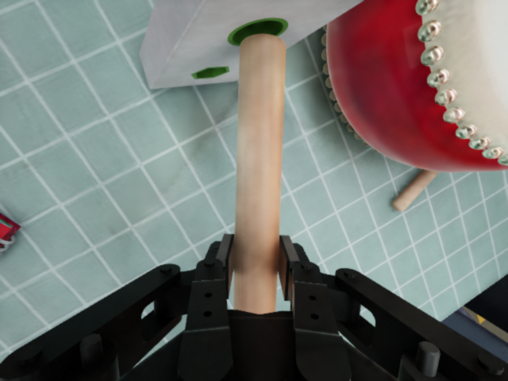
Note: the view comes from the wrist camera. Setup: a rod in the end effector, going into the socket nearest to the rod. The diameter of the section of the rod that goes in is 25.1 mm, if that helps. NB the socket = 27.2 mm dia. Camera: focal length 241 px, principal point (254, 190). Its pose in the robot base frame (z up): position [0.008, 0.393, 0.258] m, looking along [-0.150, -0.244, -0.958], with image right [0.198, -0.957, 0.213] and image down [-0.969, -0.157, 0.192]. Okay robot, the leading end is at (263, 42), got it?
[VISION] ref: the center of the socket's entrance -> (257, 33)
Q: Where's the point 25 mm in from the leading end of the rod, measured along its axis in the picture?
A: (261, 91)
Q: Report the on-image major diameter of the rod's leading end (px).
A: 44
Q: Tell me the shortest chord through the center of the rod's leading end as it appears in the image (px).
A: 19
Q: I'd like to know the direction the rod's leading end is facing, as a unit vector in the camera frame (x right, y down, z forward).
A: [0.03, -0.98, -0.18]
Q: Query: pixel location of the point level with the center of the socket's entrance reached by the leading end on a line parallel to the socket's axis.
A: (261, 33)
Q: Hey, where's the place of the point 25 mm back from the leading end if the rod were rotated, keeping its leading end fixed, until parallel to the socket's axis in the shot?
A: (271, 90)
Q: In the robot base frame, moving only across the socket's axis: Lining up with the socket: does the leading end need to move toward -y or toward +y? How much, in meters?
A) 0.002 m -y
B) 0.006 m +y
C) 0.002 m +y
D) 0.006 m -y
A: C
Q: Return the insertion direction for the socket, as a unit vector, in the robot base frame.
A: [0.92, 0.40, 0.00]
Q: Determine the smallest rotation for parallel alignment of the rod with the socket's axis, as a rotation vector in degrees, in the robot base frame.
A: [0, -1, 14]
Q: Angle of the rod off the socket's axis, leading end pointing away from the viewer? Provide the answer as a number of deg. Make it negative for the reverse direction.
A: 5
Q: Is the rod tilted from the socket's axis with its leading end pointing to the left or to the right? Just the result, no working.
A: right
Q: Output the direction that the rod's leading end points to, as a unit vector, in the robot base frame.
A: [0.99, 0.17, -0.01]
